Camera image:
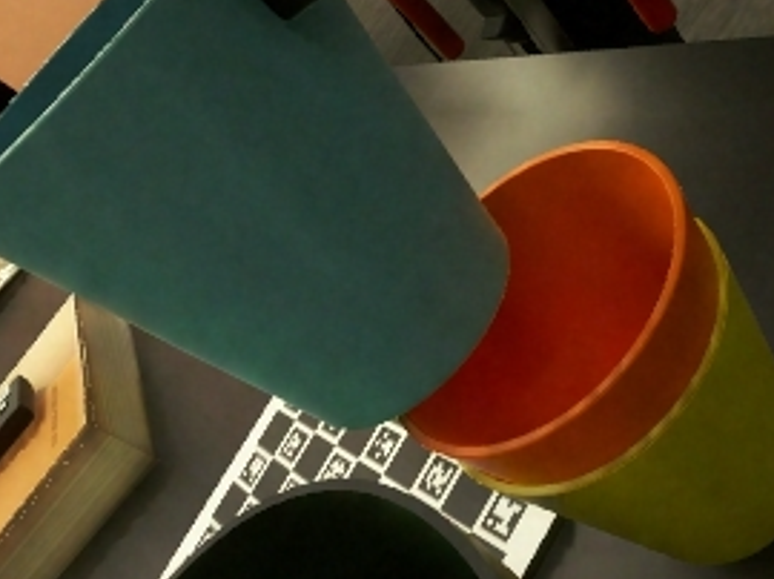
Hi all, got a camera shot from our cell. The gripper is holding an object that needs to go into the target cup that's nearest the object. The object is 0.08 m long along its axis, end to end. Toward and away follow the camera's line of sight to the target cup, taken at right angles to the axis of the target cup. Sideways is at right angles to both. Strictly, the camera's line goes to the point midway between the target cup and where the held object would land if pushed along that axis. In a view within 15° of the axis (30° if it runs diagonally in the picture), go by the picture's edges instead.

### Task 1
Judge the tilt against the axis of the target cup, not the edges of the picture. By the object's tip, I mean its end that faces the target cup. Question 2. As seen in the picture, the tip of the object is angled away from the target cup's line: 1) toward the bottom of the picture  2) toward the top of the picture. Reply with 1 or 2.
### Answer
1

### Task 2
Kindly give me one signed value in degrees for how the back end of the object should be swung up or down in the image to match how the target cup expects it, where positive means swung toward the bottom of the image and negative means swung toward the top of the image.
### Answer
+4°

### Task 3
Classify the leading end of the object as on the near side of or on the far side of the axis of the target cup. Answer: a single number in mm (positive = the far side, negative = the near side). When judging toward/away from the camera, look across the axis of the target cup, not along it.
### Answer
+16.8

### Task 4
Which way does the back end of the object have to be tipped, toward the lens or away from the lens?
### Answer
Toward the lens

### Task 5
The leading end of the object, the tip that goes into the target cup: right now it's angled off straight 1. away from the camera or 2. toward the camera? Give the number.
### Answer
2
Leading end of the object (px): (410, 323)
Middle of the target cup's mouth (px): (519, 289)
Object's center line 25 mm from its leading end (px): (330, 252)
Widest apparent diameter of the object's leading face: 257 px
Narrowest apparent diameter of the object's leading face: 125 px
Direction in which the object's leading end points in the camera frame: [0.58, 0.53, 0.62]
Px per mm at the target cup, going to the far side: 2.9
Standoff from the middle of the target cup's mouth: 5.0 mm
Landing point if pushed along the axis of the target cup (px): (425, 334)
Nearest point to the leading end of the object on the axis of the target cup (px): (505, 276)
